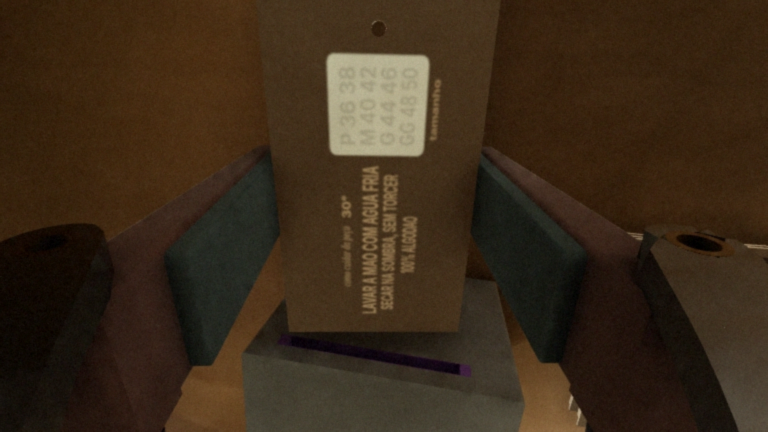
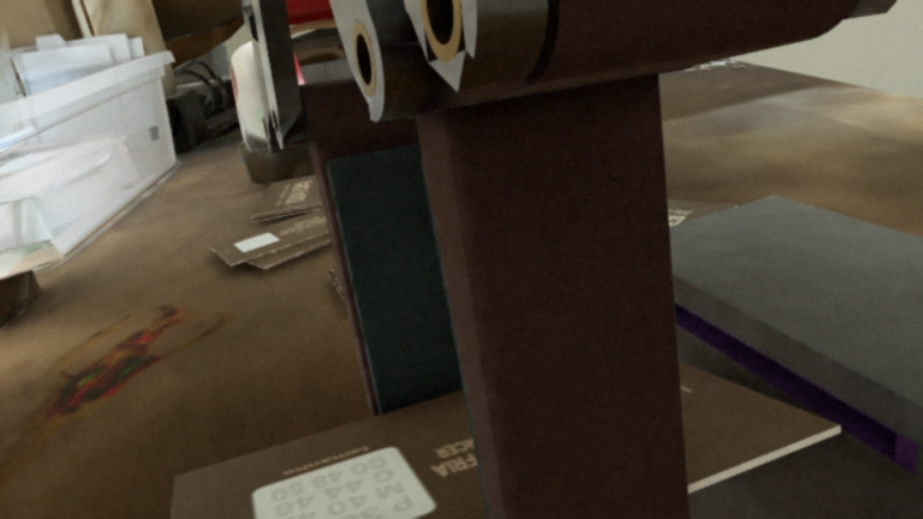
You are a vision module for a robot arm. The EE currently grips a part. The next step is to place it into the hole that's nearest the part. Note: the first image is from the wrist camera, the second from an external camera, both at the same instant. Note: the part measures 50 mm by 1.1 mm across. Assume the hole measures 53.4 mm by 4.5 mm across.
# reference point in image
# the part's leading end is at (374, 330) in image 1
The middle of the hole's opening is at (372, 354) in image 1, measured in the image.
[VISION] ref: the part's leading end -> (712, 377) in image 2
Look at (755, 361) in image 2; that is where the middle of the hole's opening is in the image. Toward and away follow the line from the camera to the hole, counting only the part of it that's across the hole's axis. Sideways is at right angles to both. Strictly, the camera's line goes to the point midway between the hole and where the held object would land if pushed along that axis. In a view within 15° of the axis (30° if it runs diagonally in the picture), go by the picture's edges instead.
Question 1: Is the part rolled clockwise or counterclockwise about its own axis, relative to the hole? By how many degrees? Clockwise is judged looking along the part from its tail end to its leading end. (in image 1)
counterclockwise, 11°

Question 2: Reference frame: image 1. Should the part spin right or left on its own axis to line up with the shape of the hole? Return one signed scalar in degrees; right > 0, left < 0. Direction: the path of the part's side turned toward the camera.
-11

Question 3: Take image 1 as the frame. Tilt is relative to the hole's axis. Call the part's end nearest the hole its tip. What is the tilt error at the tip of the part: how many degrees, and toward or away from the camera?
4° away from the camera

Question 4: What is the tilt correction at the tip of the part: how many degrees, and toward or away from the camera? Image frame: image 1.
4° toward the camera

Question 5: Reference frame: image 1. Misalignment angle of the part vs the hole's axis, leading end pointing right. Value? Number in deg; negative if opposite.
3

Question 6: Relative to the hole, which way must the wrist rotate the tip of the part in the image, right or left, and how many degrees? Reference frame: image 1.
Left, 3 degrees

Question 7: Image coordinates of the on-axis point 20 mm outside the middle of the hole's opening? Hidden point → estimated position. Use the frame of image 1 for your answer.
(376, 298)

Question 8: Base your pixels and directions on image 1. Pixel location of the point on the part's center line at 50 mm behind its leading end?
(376, 168)

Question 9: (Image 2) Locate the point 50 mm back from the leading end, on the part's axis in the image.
(436, 470)

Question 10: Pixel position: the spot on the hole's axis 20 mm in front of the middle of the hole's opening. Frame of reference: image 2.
(656, 399)

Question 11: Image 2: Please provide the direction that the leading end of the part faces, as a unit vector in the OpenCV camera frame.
[0.92, -0.22, 0.32]

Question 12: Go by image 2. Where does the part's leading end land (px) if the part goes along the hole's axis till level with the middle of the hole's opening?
(755, 361)

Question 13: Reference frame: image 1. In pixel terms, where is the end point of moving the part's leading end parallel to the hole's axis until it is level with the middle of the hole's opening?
(372, 354)
